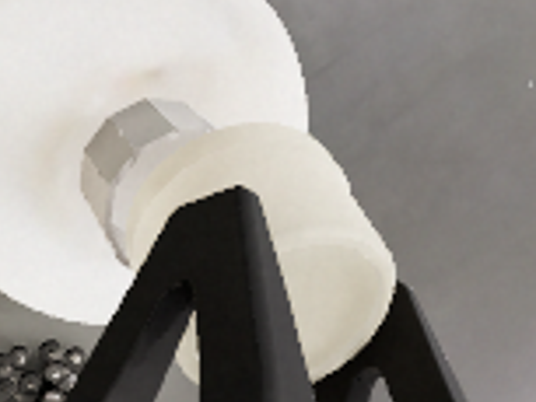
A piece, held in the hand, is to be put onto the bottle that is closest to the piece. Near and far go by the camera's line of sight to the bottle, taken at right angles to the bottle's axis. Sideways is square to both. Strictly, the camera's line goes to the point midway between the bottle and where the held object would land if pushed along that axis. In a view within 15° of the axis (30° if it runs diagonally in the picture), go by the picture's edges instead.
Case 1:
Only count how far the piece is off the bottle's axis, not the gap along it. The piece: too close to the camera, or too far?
Too close
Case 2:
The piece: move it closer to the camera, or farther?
Farther
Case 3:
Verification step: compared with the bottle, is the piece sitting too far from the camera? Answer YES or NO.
NO
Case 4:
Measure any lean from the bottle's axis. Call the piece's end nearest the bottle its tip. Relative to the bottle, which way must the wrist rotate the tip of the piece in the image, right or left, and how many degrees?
Left, 11 degrees
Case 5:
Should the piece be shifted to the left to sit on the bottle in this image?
Yes
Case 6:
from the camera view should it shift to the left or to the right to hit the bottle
to the left
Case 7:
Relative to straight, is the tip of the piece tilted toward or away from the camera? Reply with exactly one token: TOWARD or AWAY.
TOWARD
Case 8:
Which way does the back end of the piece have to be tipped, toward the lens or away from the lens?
Toward the lens
